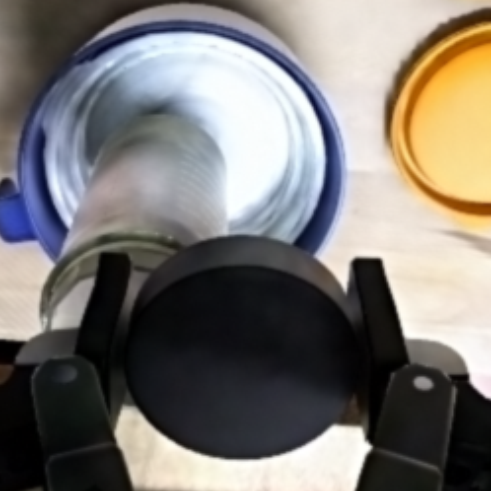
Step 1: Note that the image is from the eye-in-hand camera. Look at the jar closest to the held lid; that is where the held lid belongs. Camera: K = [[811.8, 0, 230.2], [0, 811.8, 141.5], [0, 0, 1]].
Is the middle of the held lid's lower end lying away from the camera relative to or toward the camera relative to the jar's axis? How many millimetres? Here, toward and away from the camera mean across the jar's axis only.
Toward, 16.1 mm
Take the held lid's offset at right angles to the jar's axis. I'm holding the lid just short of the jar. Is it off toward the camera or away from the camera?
It's off toward the camera.
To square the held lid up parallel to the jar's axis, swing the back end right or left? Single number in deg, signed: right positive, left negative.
1
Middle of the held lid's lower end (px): (241, 333)
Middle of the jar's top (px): (131, 341)
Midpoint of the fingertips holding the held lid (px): (240, 279)
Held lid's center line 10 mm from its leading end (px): (241, 361)
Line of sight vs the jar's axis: 36°
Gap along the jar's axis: 16.7 mm
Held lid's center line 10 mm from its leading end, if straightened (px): (242, 361)
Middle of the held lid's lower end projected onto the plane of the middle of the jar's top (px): (240, 293)
